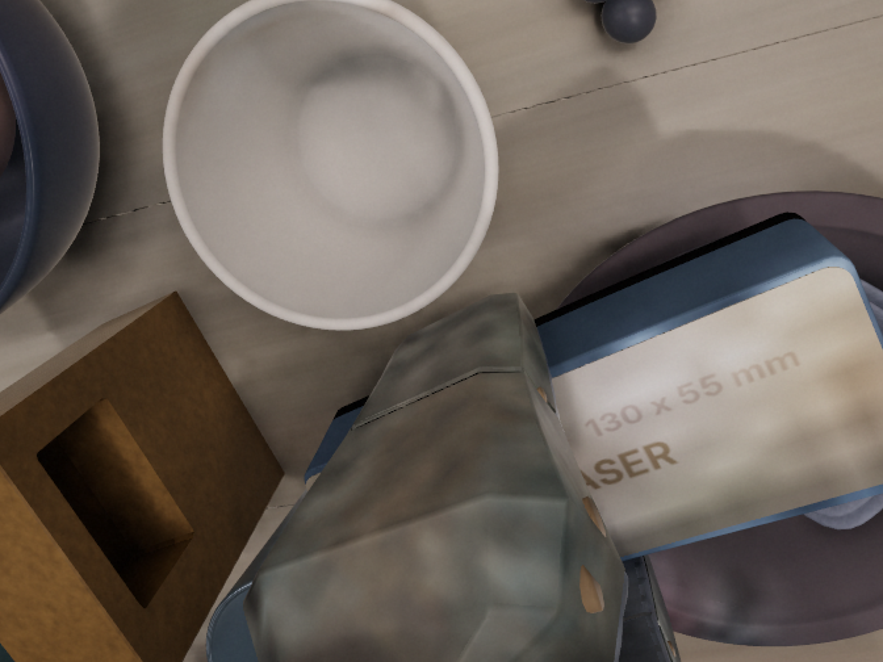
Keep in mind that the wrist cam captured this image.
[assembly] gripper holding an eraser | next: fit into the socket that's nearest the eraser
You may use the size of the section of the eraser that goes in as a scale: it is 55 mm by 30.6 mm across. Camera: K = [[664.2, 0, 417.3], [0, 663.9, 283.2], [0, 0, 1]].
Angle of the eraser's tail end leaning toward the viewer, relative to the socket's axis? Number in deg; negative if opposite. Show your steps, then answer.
If it were straight, the eraser would be seen about 64° from end-on
It's seen about 58° from end-on
Its tail end leans 64 - 58 = 6° toward the viewer, so its leading end points away from the viewer
Final answer: 6
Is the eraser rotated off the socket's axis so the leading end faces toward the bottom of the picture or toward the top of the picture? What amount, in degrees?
Down, 3°
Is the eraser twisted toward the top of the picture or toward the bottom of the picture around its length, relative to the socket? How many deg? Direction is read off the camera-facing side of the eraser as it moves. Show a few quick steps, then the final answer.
Across its leading end, its midline runs from (317, 443) to (415, 580)
Matched to the socket, that would run from (318, 441) to (414, 583)
So it's rolled about 2° toward the bottom of the picture
Final answer: Down, 2°
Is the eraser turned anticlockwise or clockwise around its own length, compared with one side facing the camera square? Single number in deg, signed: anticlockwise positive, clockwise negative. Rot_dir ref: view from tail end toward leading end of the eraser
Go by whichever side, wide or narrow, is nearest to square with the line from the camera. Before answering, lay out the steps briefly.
Across its leading end, its midline runs from (317, 443) to (415, 580)
Square to the camera, that would run from (341, 425) to (397, 611)
So it's rolled about 34° anticlockwise
Final answer: 34
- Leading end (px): (368, 514)
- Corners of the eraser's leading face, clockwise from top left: (333, 412), (424, 542), (405, 624), (298, 480)
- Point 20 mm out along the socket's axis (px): (173, 480)
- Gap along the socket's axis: 78.8 mm
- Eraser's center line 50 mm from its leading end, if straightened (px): (533, 463)
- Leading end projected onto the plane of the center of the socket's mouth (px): (149, 582)
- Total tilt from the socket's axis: 6°
